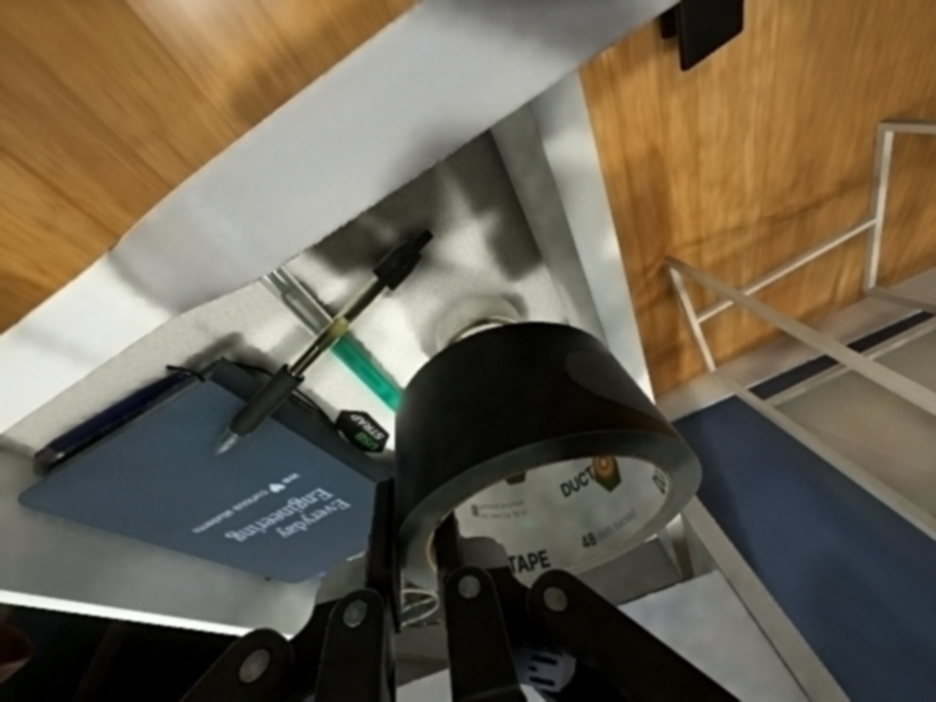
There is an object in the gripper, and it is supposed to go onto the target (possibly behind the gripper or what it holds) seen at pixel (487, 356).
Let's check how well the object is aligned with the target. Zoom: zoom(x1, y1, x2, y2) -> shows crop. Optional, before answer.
zoom(300, 280, 630, 610)
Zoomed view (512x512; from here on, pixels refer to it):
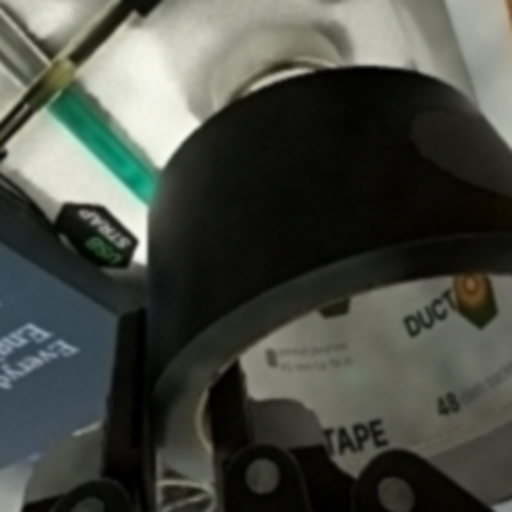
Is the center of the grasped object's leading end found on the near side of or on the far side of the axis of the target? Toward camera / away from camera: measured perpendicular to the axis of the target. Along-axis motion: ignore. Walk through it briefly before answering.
Leading end at (325, 208), target at (290, 119)
Gap along the axis ≈ 37.3 mm
Pushed straight on, it lands at (294, 124)
Its miss has a component of 5.9 px to the far side
Scale that way ≈ 2.23 px/mm
Offset = 5.9 / 2.23 = 2.6 mm
Answer: far side
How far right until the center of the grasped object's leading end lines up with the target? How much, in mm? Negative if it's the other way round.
-0.5
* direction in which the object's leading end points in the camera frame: [-0.17, -0.62, 0.77]
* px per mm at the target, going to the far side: 2.3
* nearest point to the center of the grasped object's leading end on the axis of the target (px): (321, 203)
